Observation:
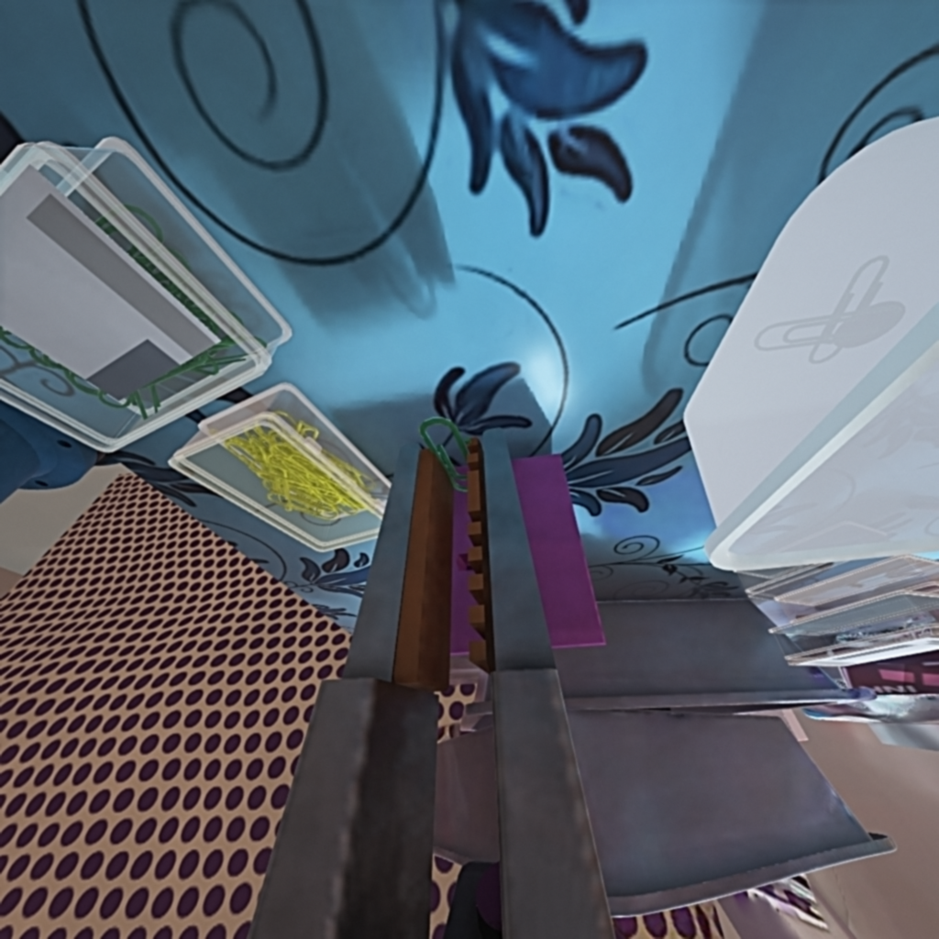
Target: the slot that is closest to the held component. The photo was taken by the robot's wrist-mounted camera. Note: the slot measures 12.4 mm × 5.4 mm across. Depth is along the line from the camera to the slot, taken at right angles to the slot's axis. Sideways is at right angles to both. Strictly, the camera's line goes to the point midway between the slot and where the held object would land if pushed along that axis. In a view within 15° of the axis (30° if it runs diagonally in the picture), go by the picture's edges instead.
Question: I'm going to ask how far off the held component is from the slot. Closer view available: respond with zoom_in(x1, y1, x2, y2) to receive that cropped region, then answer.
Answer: zoom_in(380, 400, 580, 600)
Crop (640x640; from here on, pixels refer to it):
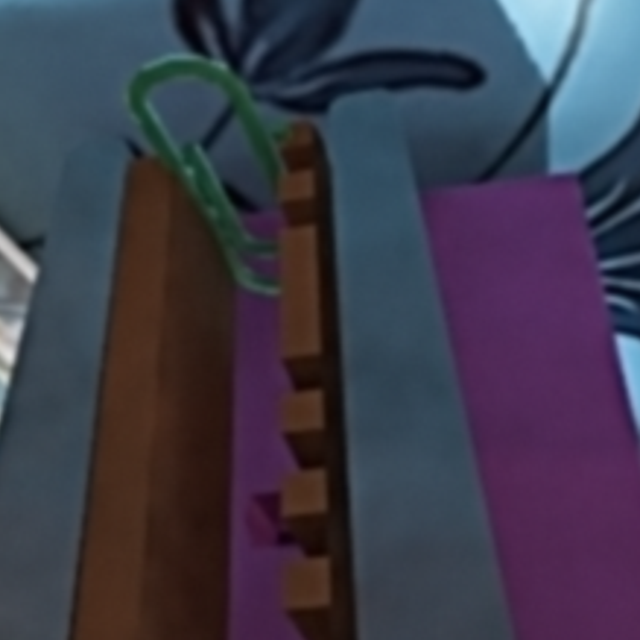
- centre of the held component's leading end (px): [296, 288]
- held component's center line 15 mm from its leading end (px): [249, 193]
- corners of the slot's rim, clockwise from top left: [243, 495], [364, 482], [370, 537], [246, 549]
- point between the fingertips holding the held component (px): [257, 207]
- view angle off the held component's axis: 27°
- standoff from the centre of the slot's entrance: 32 mm
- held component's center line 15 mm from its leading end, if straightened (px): [261, 188]
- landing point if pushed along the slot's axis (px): [342, 419]
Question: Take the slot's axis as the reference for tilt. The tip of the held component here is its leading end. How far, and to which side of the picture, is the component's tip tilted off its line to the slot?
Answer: 3° to the right
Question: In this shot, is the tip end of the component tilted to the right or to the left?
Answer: It's tilted to the right.
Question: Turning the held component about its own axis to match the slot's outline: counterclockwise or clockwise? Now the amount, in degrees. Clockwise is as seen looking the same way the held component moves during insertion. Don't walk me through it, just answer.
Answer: 1° counterclockwise
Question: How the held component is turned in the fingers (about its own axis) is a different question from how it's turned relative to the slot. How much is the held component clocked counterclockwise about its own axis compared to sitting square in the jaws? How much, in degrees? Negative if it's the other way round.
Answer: -1
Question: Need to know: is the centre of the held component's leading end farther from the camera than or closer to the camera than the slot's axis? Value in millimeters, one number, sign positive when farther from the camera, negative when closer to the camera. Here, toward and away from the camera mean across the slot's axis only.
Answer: +7
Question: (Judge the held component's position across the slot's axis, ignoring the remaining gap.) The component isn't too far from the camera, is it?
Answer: Yes, it is.
